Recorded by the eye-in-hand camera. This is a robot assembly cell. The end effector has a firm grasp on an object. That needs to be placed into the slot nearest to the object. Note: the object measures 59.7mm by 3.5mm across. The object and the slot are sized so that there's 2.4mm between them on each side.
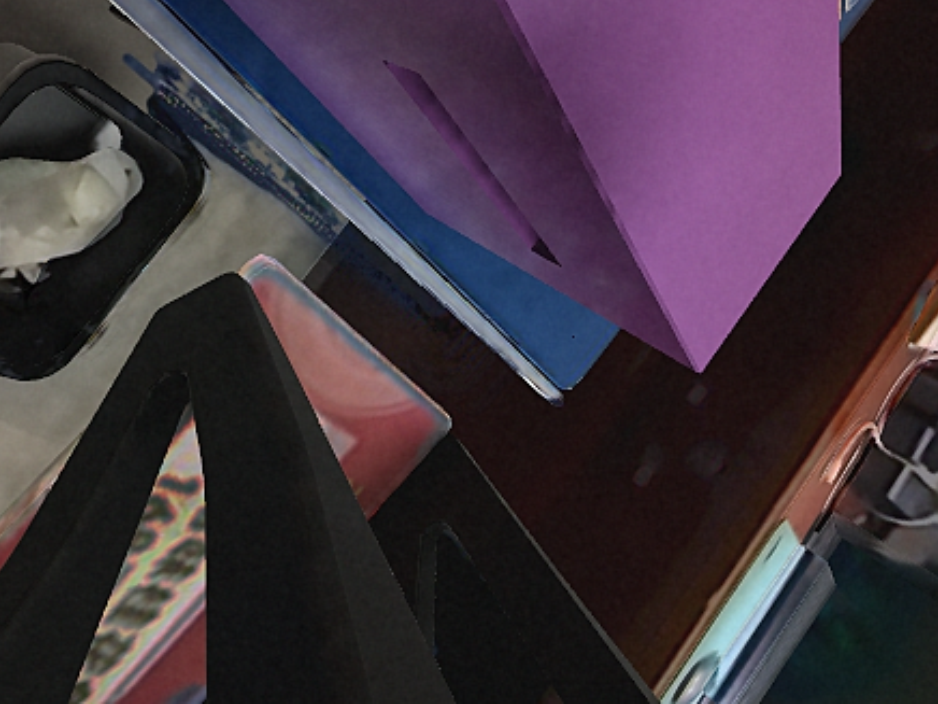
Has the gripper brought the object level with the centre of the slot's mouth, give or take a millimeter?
No

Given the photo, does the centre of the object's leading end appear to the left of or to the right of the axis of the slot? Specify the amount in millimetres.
Right, 1.8 mm

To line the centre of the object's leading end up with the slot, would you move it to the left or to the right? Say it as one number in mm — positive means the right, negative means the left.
-1.8
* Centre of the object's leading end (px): (374, 348)
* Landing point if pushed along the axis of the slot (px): (498, 184)
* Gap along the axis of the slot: 34.6 mm
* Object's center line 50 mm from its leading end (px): (158, 579)

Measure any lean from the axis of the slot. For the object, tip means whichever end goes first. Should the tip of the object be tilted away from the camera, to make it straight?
No

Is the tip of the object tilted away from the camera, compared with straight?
Yes
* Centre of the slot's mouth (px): (487, 181)

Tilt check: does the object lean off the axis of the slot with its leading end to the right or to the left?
Right

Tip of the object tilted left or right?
Right
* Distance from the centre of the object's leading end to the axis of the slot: 3.2 mm
